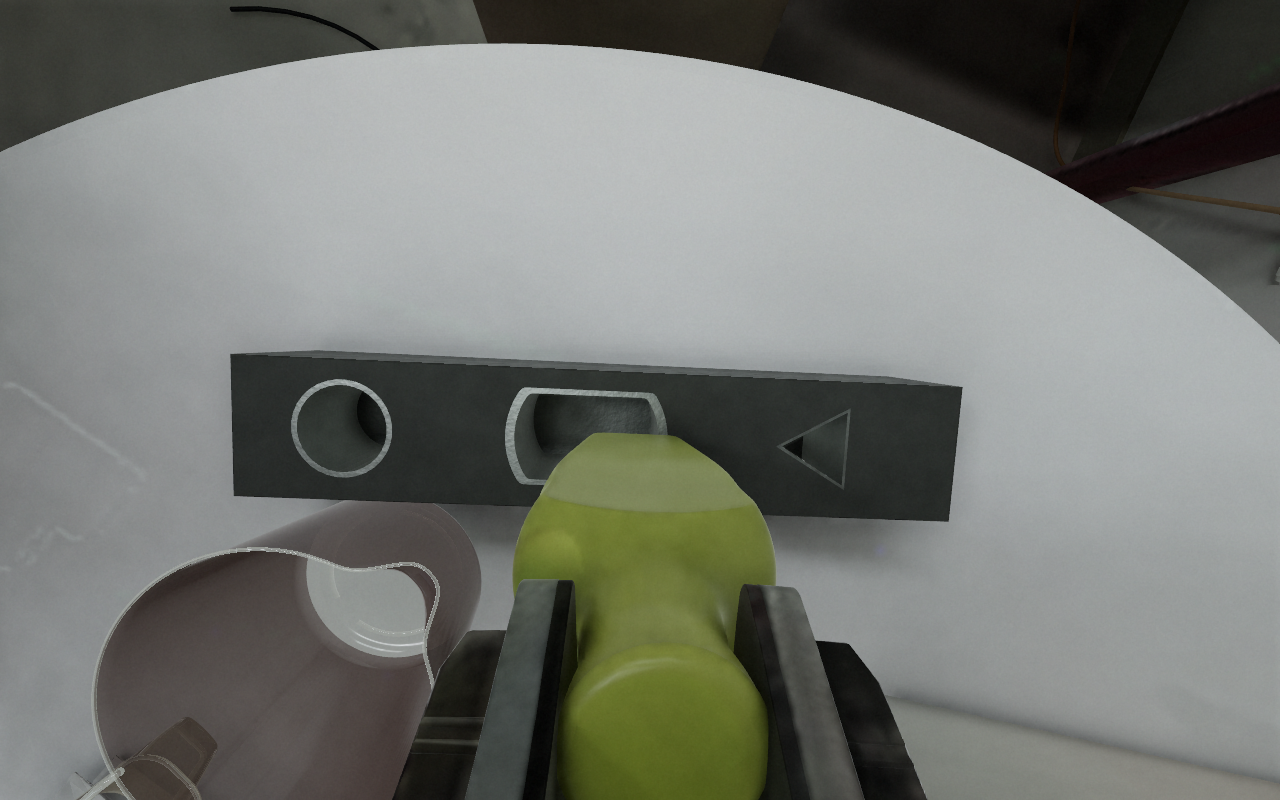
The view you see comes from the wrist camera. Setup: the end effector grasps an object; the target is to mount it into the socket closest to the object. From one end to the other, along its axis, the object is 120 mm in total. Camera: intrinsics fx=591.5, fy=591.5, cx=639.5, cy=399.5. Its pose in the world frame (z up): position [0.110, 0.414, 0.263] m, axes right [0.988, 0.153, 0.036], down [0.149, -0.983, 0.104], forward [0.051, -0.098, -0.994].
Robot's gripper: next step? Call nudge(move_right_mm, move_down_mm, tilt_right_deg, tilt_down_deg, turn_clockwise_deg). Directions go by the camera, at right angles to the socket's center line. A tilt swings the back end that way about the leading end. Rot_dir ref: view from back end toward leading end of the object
nudge(-13.9, -9.3, 0, 0, 0)
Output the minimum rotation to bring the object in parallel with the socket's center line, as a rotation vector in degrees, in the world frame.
[0, 0, 0]
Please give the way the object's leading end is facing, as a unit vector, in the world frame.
[0.00, 0.00, -1.00]
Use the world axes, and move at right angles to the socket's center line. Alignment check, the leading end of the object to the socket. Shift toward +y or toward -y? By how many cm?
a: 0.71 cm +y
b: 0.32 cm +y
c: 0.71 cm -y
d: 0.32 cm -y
a
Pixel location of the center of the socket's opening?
[586, 438]
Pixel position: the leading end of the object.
[633, 470]
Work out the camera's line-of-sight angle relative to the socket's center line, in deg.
10°
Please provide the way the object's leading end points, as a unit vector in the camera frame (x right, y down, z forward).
[-0.04, -0.11, 0.99]
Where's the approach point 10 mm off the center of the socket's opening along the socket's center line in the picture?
[584, 444]
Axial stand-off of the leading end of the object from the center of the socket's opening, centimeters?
Unclear when looking along the axis: probably 0.00 to 0.50 cm. A look from the side would help.
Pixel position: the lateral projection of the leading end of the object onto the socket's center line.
[586, 440]
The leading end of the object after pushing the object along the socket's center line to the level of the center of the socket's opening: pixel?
[633, 469]
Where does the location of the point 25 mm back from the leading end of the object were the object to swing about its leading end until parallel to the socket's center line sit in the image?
[636, 492]
